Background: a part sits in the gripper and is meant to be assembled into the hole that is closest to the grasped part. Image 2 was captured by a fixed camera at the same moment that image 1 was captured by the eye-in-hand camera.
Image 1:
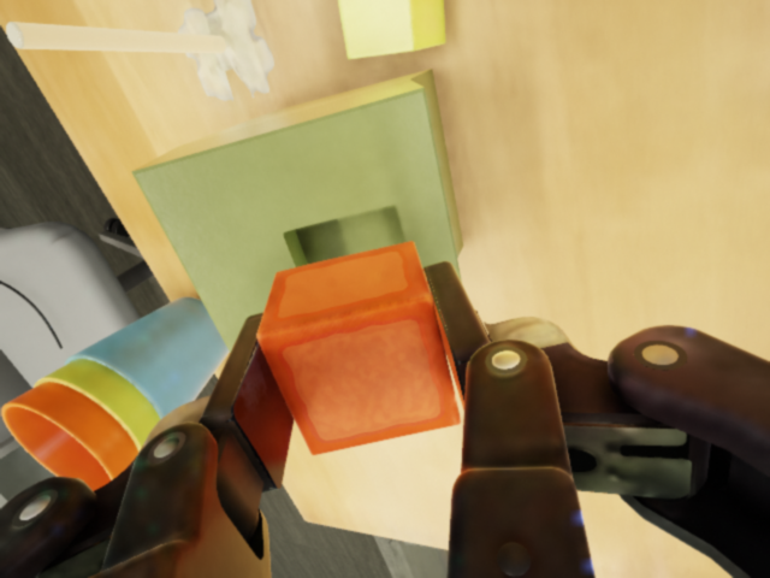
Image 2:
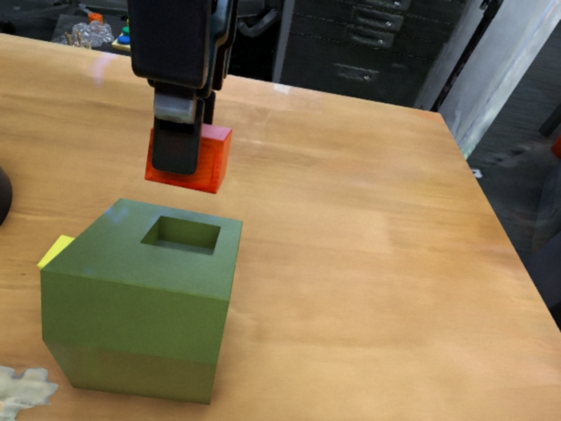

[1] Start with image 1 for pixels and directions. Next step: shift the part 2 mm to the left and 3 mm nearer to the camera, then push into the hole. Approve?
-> No. That move goes the wrong way. Move the part 2 mm to the left and 3 mm further from the camera. Then slide it straight in.
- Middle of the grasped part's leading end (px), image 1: (362, 314)
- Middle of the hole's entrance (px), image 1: (355, 269)
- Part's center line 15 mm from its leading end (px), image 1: (363, 346)
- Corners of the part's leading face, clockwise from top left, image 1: (274, 271), (413, 236), (439, 351), (319, 379)
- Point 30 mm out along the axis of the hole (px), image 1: (355, 315)
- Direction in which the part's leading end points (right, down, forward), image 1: [-0.07, -0.48, 0.87]
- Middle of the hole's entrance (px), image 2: (184, 234)
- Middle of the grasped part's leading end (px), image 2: (188, 177)
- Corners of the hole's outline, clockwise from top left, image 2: (159, 215), (221, 226), (212, 256), (139, 243)
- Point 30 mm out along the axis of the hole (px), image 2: (190, 187)
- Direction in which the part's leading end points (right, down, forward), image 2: [-0.22, 0.91, 0.35]
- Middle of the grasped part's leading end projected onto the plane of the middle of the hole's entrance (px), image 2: (181, 231)
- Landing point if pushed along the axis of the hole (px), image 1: (361, 261)

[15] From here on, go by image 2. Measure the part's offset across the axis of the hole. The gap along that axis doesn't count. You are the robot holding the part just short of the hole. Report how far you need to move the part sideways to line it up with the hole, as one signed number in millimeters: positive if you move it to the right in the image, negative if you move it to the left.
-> +2 mm

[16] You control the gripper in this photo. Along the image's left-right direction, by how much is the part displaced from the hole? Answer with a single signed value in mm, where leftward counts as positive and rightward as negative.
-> +2 mm

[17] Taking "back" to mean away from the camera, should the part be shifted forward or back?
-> forward

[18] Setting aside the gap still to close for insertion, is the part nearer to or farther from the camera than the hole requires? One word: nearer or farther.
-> farther
